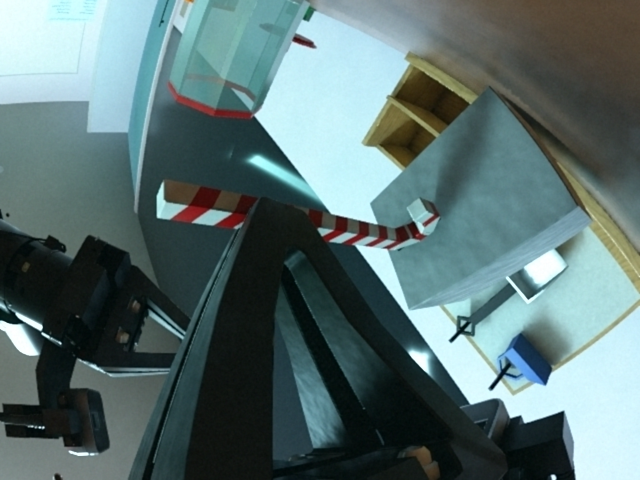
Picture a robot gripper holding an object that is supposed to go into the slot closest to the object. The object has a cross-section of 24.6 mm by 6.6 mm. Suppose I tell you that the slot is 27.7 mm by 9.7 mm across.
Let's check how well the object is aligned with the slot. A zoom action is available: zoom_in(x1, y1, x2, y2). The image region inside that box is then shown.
zoom_in(200, 30, 530, 360)
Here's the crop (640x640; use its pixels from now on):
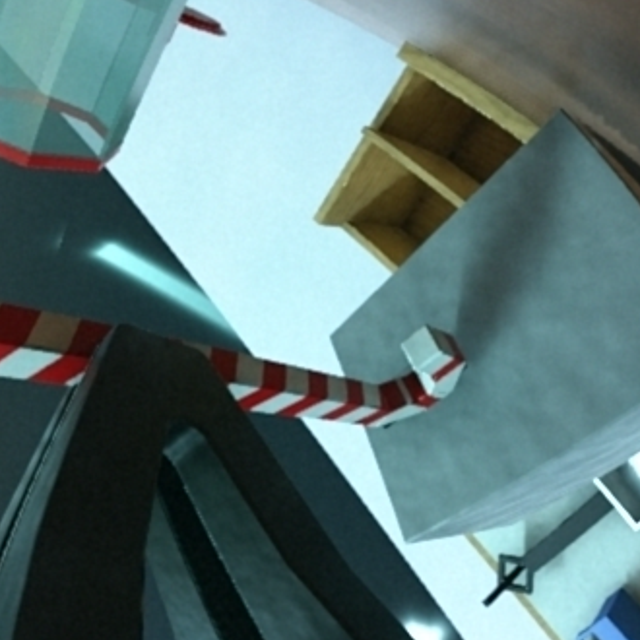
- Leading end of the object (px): (432, 388)
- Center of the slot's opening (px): (416, 382)
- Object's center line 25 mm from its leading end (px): (366, 370)
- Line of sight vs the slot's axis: 39°
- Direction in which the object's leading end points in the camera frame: [0.73, 0.10, 0.67]
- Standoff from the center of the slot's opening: 5.7 mm
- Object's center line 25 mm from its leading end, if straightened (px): (349, 377)
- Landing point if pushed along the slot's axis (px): (448, 390)
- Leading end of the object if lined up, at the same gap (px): (400, 379)
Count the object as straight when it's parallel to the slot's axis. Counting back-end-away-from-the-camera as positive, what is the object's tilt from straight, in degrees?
-9 degrees
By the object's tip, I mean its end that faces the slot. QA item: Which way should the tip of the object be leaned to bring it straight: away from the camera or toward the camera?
The tip should be leaned 9° toward the camera.
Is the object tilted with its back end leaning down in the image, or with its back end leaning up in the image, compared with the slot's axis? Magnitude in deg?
Up, 4°
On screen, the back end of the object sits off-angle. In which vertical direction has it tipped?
Up
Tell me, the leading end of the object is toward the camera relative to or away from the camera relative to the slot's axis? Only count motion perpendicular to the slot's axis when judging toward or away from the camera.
Toward
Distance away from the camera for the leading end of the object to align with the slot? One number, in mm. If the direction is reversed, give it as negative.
9.3
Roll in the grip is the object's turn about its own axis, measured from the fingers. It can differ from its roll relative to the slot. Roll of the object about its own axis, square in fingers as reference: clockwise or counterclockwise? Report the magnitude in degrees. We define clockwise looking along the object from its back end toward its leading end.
Counterclockwise, 2°
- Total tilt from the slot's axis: 9°
